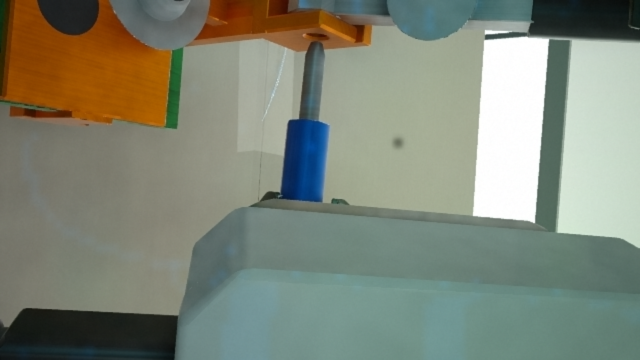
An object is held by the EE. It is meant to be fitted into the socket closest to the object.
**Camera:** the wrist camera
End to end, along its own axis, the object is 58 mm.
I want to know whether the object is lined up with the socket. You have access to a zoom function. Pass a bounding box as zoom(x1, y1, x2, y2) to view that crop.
zoom(250, 30, 380, 160)
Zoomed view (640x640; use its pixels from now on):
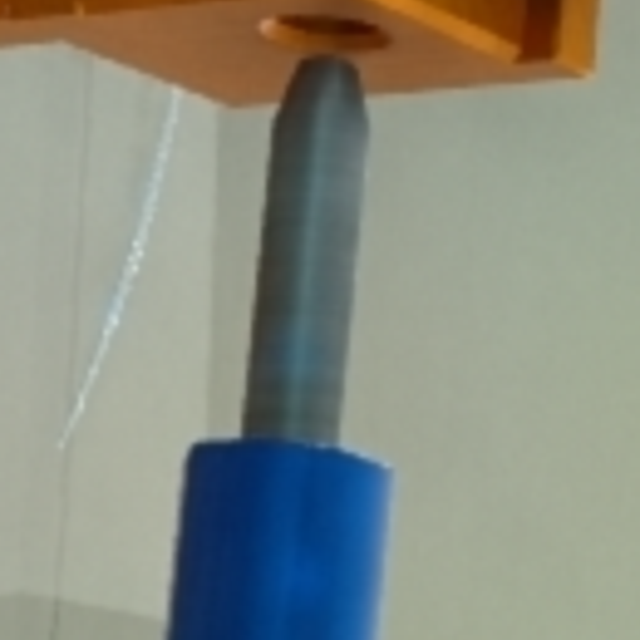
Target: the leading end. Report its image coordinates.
[328, 63]
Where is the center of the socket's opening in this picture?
[327, 32]
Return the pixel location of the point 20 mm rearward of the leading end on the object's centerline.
[295, 388]
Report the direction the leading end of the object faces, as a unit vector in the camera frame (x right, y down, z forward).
[0.10, -0.99, 0.11]
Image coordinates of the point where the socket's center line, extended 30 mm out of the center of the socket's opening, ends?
[282, 529]
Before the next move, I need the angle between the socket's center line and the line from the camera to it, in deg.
77
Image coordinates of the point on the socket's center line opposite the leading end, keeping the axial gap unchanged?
[324, 62]
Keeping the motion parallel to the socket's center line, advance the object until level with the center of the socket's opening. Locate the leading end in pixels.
[330, 34]
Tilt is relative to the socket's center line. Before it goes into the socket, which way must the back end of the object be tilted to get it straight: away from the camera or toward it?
The back end must be tilted 6° away from the camera.
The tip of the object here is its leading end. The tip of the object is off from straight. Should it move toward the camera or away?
toward
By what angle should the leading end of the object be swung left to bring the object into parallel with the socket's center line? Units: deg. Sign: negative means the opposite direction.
1
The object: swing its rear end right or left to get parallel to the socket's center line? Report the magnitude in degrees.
1 deg right
